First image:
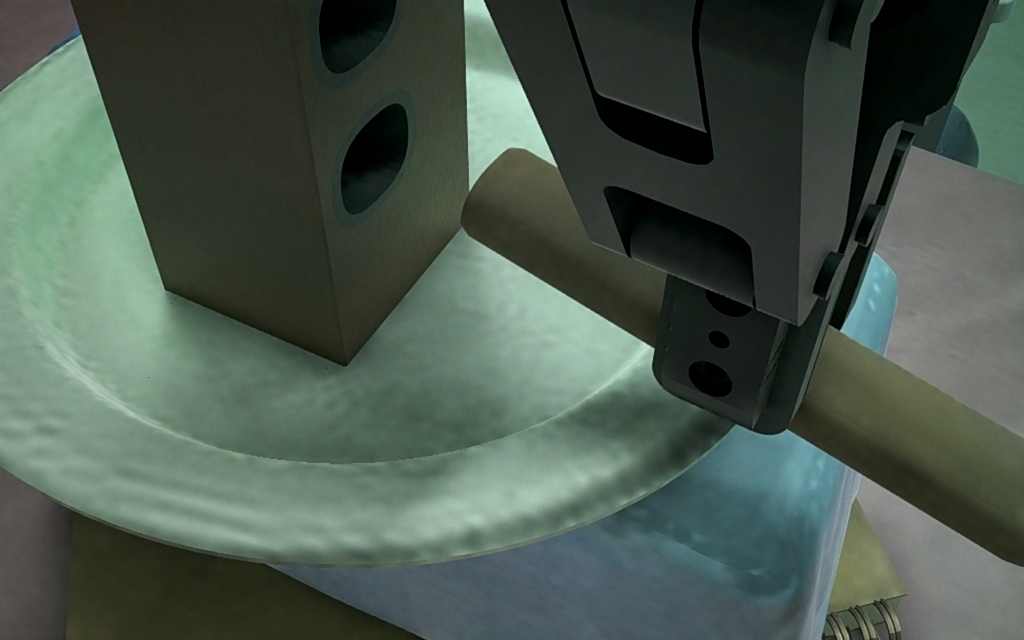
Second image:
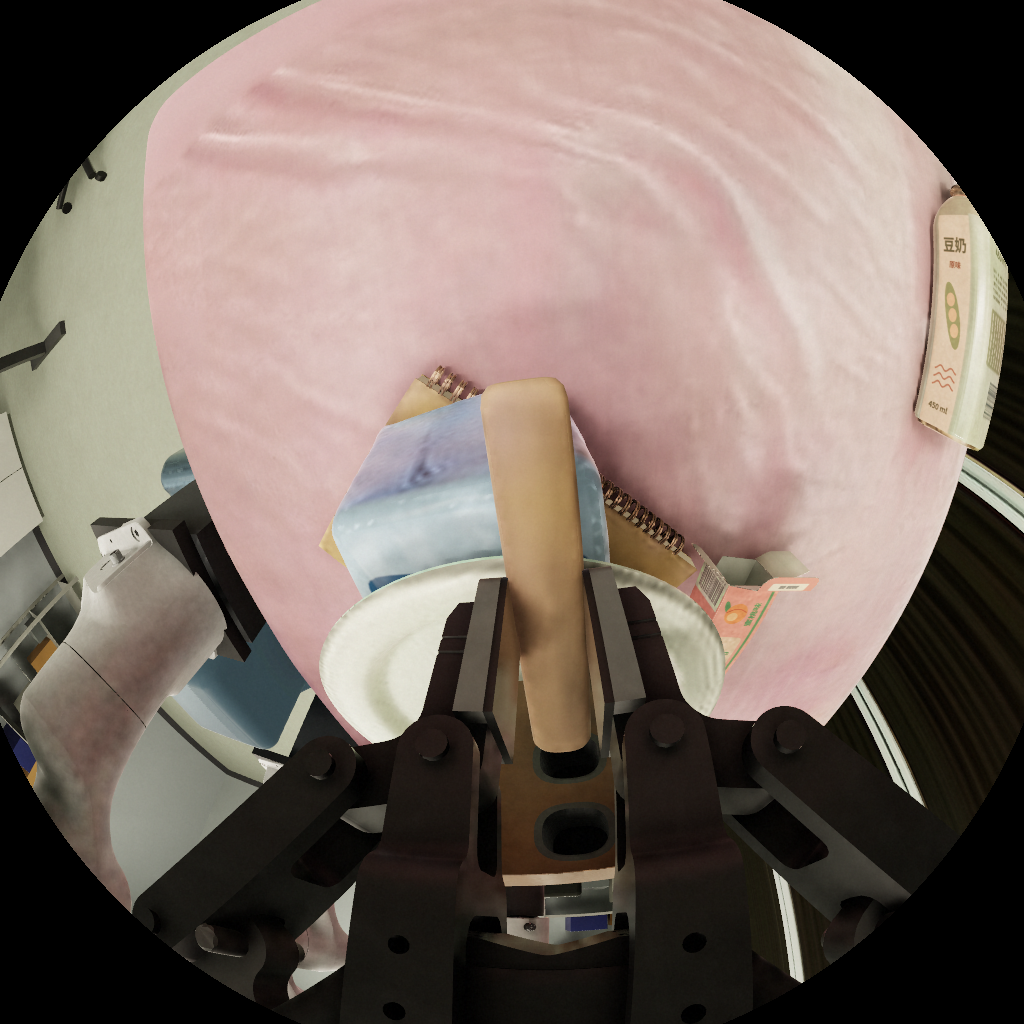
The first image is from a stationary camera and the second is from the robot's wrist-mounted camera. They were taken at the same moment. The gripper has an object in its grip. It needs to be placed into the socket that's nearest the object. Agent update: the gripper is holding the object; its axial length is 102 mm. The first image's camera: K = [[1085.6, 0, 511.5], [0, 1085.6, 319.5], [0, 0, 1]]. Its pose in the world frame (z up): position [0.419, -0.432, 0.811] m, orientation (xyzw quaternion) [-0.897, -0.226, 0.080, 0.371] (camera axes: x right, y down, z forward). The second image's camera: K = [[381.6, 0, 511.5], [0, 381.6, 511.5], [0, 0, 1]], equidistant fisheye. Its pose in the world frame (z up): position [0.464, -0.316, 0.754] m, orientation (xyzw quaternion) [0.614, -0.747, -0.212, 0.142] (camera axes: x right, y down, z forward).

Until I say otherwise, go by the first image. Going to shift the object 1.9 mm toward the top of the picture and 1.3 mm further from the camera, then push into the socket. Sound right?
Not yet. That move goes the wrong way. Tilt the object's rear end 11° toward the top of the picture and 5° nearer to the camera, pivoting on its leading end. Move the object 1.9 mm toward the bottom of the picture and 1.3 mm further from the camera. Then slide it straight in.

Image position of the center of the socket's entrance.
(376, 159)

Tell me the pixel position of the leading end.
(487, 186)

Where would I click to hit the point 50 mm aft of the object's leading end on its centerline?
(750, 342)

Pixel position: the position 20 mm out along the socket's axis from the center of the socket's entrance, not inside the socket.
(476, 194)

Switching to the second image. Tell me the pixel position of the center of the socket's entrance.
(569, 757)

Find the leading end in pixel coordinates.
(562, 737)

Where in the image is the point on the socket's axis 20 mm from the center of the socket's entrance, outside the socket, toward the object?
(563, 733)

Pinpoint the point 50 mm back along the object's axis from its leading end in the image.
(549, 607)

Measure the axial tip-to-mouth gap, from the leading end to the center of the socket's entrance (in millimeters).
22.1 mm

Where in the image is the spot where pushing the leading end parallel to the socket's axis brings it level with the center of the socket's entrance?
(568, 762)

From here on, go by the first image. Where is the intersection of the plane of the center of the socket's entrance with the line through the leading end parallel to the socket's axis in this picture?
(376, 147)
